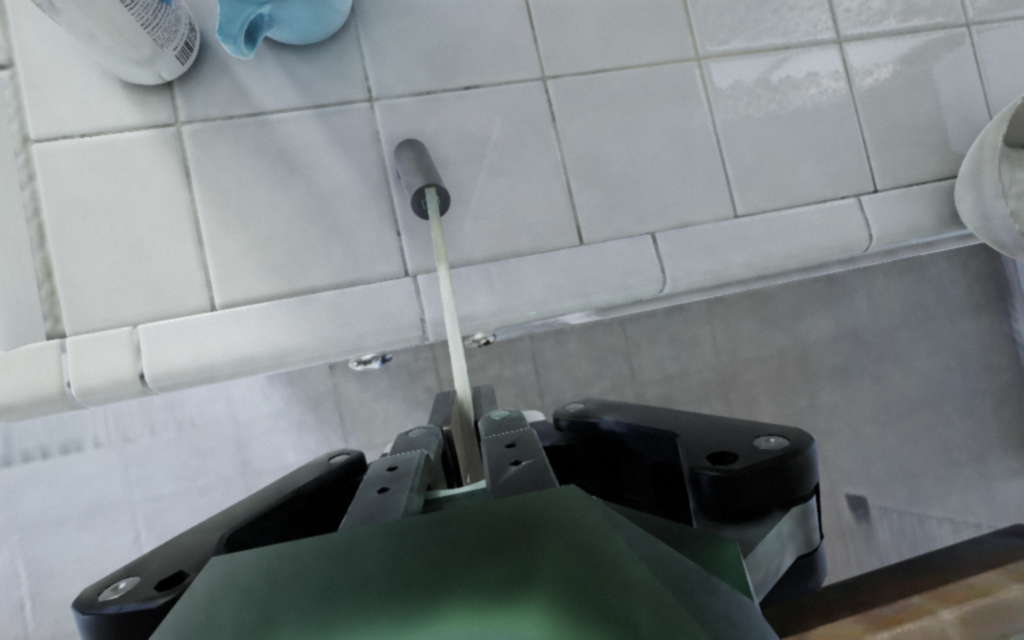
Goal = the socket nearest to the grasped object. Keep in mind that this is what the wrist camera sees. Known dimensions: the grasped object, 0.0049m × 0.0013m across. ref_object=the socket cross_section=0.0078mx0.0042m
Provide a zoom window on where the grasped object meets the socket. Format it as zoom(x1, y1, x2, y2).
zoom(380, 130, 480, 230)
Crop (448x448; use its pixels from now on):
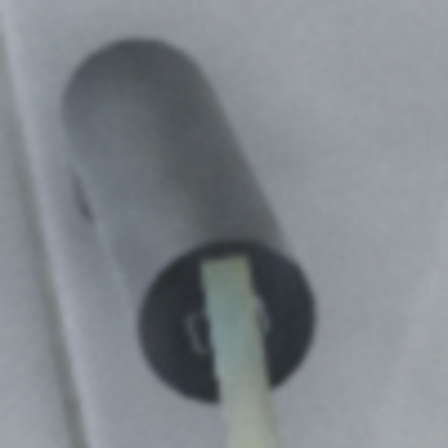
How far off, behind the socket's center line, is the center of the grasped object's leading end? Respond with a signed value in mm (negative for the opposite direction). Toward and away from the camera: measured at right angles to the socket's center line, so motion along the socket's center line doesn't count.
-9
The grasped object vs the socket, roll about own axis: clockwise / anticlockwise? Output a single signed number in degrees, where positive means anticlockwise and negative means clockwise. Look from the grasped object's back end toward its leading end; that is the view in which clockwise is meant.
-6.2
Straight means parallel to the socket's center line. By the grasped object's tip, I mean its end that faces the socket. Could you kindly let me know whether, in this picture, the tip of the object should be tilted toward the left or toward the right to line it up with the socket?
The tip should be tilted toward the left.
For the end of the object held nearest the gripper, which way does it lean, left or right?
left
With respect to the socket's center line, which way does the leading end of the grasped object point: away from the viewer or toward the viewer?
Toward
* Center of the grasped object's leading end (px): [224, 264]
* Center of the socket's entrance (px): [228, 324]
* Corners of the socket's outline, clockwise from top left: [188, 319], [256, 296], [267, 329], [200, 352]
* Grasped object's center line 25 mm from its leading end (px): [247, 405]
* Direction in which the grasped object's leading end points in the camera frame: [-0.19, -0.72, 0.66]
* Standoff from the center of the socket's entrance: 5 mm
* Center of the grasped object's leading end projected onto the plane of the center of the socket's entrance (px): [217, 246]
